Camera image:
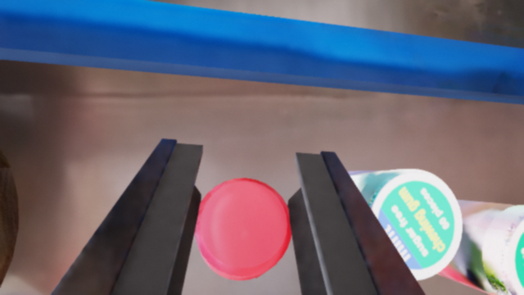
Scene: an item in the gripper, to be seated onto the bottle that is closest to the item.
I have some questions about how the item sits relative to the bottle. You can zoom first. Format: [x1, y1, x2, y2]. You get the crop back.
[140, 115, 320, 295]
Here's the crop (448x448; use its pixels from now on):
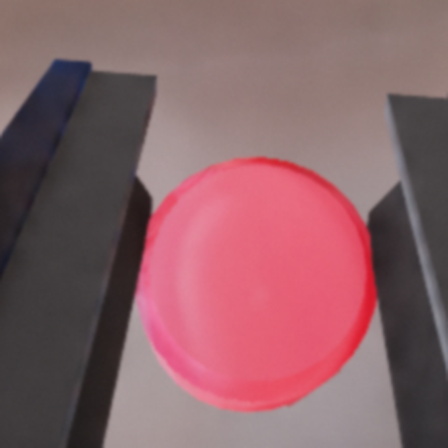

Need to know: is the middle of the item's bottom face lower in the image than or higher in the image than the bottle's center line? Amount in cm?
0.69 cm higher

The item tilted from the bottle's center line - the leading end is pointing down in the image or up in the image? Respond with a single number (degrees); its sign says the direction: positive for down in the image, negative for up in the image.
19

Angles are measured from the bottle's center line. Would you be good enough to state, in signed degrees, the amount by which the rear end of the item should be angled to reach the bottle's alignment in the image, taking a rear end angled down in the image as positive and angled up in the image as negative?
+19°

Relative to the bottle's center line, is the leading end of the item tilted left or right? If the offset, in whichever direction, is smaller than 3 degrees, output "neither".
right

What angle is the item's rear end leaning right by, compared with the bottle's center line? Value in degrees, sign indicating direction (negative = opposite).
-6

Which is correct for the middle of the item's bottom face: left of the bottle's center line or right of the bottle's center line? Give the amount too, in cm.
0.68 cm left
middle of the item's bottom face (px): (251, 298)
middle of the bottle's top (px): (278, 327)
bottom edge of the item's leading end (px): (252, 412)
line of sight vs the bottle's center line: 16 degrees
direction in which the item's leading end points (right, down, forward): [-0.10, 0.40, 0.91]
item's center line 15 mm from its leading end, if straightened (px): (272, 318)
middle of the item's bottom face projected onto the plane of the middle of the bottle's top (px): (234, 283)
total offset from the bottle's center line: 0.96 cm
